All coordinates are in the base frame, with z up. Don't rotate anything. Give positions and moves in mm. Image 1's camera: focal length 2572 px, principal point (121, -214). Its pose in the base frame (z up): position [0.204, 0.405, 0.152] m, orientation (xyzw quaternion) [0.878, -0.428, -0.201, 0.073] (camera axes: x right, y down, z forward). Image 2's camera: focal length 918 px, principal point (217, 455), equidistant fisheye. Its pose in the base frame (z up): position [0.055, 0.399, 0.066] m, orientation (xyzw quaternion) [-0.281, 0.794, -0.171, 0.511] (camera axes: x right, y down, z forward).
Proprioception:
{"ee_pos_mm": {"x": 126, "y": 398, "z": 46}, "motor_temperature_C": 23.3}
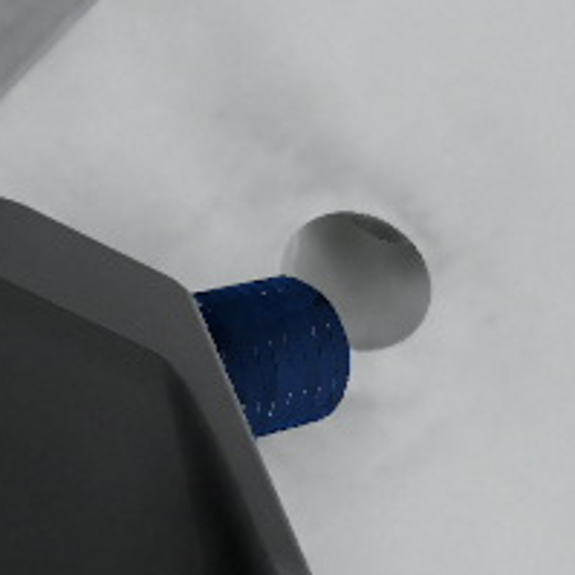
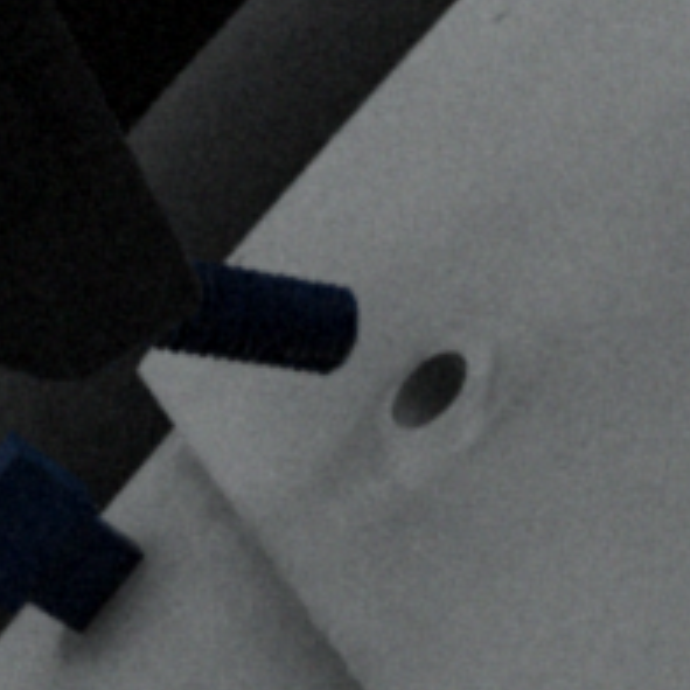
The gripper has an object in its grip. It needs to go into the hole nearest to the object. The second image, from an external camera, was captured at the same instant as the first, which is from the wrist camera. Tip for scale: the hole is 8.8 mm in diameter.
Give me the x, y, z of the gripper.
{"x": 126, "y": 398, "z": 46}
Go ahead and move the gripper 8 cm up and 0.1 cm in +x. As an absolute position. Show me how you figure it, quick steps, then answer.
Now at {"x": 126, "y": 398, "z": 46}
Move by {"x": 1, "y": 0, "z": 80}
x: 126 + 1 = 127
y: 398 + 0 = 398
z: 46 + 80 = 126
=> {"x": 127, "y": 398, "z": 126}
